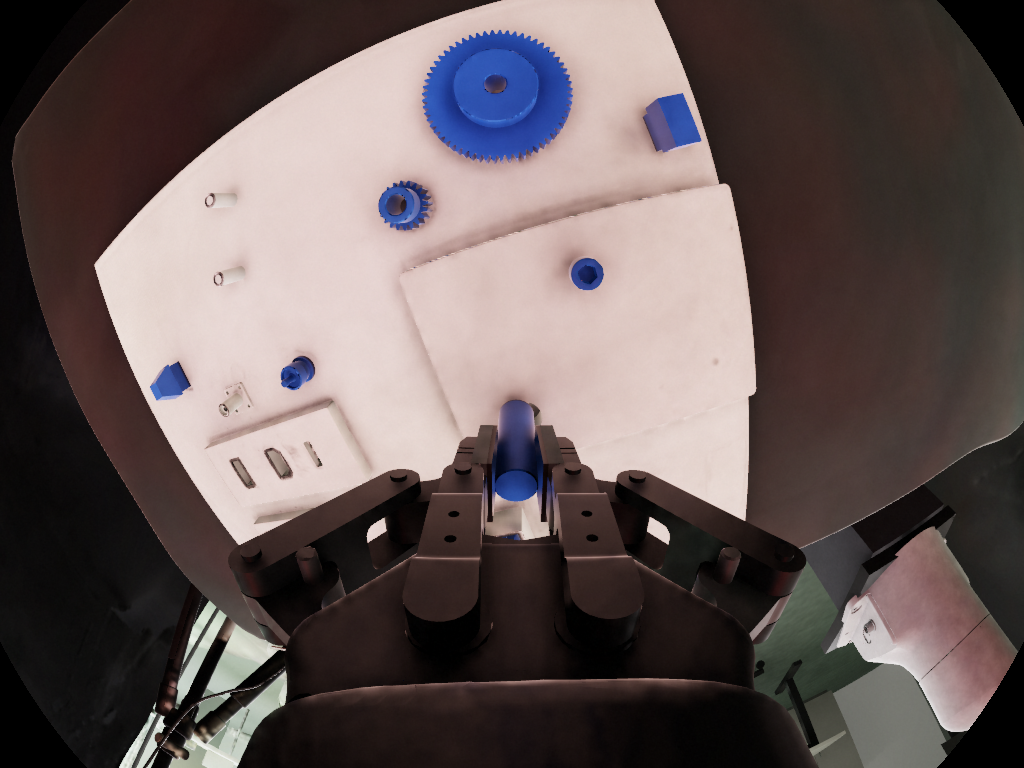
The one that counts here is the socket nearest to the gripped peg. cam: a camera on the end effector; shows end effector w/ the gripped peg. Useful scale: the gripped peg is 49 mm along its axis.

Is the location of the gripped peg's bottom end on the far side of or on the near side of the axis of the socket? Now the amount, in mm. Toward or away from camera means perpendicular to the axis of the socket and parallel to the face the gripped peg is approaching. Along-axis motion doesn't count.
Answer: 4 mm to the near side

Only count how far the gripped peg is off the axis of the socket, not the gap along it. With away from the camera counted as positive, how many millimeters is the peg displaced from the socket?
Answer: -4 mm

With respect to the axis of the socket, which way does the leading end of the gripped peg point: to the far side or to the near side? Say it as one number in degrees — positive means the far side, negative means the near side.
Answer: -4

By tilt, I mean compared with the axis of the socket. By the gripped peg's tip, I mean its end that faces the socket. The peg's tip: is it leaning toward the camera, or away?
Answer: toward
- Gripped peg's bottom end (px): (516, 414)
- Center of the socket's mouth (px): (524, 418)
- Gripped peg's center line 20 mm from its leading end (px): (516, 439)
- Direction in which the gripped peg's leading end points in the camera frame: [0.01, -0.46, 0.89]
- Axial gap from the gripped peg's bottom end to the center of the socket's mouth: 2 mm
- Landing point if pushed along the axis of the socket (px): (516, 411)
